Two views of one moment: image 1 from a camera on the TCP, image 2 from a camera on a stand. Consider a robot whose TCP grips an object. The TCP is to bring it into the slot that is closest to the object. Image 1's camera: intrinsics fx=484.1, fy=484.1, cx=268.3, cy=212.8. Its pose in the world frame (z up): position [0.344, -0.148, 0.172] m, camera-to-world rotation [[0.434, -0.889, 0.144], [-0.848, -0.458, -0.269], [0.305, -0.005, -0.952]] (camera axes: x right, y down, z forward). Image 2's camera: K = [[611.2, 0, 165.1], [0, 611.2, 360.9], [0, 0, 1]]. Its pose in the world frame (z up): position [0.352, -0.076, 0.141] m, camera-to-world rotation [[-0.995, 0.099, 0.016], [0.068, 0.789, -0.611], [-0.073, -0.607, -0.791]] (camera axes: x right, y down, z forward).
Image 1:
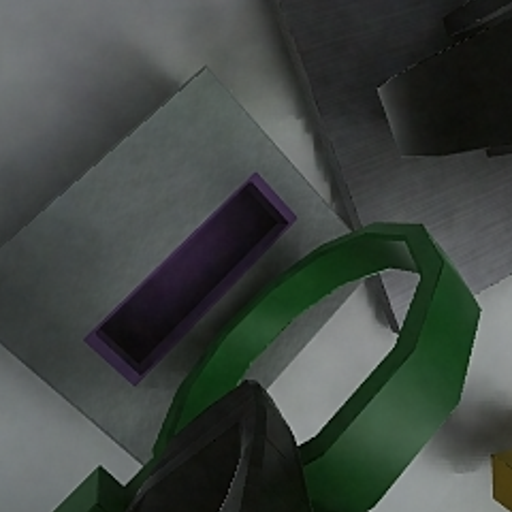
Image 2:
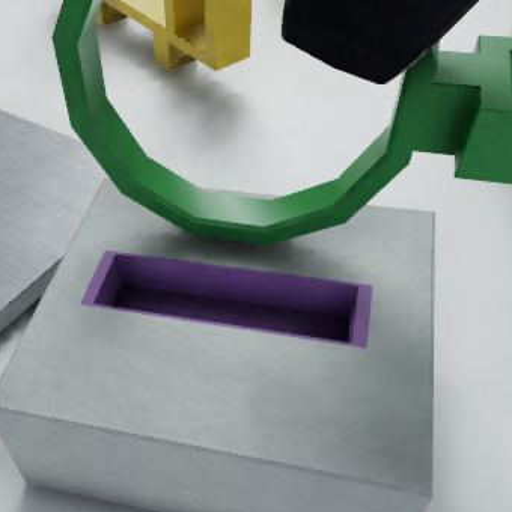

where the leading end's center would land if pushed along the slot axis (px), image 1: x=253, y=319
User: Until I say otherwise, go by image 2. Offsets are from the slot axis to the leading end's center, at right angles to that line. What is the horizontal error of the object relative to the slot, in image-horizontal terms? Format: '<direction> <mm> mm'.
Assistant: right 2 mm
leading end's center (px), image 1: x=256, y=322
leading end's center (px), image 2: x=233, y=224
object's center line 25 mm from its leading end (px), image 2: x=235, y=135
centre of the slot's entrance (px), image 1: x=197, y=274
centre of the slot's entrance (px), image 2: x=224, y=295
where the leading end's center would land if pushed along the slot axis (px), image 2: x=233, y=234
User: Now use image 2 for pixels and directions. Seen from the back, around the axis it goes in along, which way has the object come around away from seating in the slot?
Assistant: Clockwise
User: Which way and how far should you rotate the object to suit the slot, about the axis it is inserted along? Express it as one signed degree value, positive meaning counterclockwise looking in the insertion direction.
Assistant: +2°
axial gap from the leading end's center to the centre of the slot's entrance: 3 mm
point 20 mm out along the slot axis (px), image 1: x=211, y=284
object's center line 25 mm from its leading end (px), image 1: x=284, y=343
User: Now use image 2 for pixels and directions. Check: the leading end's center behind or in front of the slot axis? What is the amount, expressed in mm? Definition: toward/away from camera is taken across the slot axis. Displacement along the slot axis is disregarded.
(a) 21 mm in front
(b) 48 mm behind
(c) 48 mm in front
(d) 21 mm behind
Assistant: d
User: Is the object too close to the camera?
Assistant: No.
